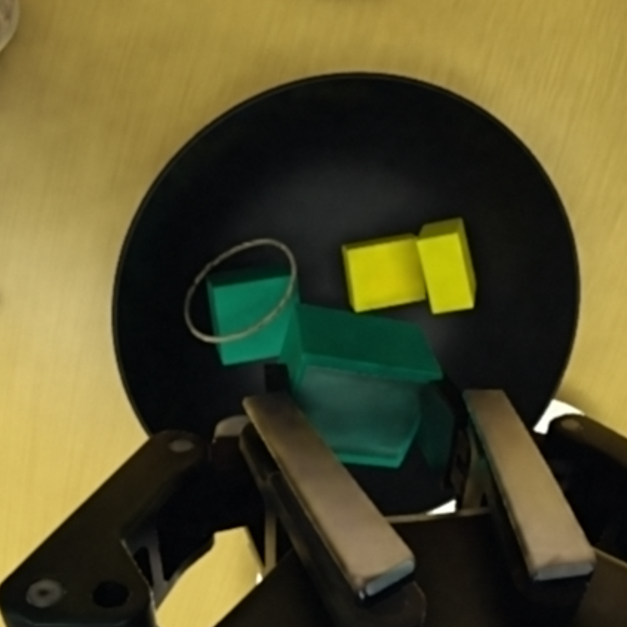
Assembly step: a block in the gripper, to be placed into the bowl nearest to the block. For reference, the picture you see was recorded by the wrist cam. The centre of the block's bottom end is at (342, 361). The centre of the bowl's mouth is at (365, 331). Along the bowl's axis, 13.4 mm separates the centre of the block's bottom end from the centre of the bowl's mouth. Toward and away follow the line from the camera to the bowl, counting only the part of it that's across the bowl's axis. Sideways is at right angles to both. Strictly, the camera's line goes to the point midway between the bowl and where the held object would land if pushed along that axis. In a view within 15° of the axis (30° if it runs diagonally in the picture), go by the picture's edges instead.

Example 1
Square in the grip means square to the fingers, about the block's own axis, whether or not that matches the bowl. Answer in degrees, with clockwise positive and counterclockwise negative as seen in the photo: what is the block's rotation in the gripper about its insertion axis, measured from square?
+12.6°
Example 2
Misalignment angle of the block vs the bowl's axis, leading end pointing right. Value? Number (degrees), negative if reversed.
7.6
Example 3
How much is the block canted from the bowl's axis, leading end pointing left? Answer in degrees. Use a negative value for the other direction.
-7.6
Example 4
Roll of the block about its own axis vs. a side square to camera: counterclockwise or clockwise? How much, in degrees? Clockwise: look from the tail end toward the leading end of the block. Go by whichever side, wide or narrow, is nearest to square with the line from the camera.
Clockwise, 28.4 degrees
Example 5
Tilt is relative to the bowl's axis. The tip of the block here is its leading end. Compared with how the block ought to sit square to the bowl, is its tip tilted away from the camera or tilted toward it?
Toward it
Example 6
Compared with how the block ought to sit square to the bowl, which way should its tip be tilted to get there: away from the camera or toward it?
Away from the camera
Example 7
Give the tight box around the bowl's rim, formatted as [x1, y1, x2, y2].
[119, 78, 575, 528]
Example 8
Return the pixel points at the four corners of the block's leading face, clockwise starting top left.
(294, 301), (419, 323), (382, 412), (267, 396)
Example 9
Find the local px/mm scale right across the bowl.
3.0
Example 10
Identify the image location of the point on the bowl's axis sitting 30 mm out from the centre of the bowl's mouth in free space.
(386, 364)
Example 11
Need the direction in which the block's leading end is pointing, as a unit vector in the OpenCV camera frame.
[0.00, -0.52, 0.86]
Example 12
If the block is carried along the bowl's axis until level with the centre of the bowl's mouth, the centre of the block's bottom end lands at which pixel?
(335, 346)
